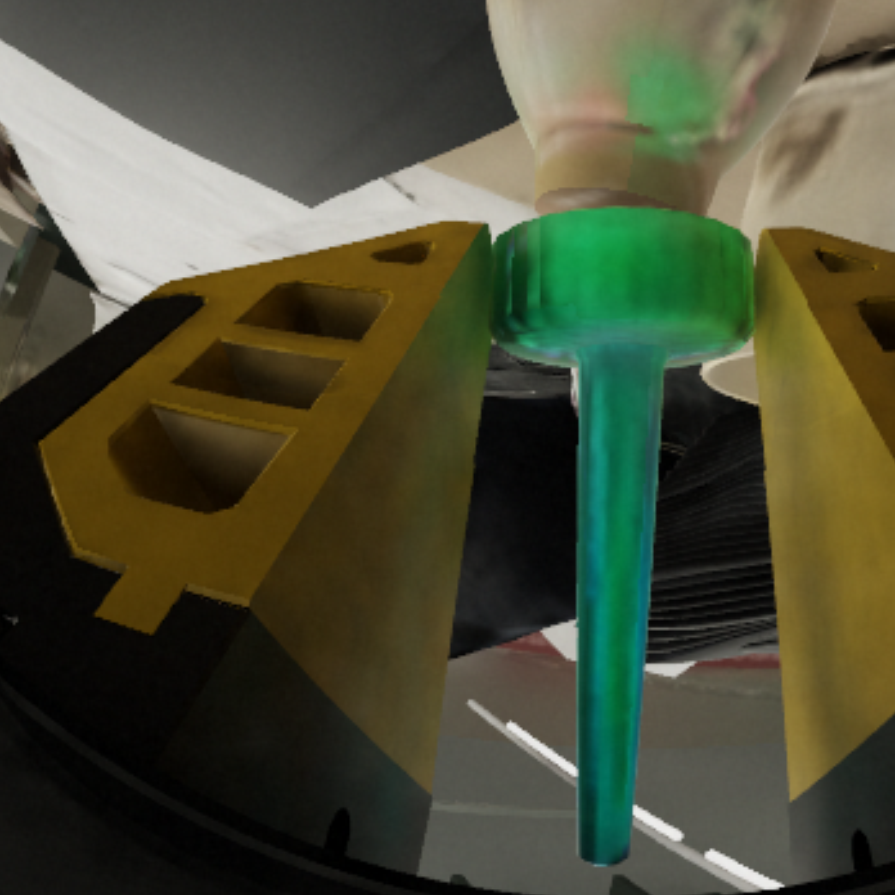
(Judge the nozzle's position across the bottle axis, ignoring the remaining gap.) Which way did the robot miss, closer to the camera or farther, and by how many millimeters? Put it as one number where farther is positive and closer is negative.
-15.5 mm
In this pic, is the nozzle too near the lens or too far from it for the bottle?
Too near
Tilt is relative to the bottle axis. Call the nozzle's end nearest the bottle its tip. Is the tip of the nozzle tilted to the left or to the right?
The tip is tilted to the left.
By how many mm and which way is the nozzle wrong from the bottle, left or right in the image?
1.4 mm right
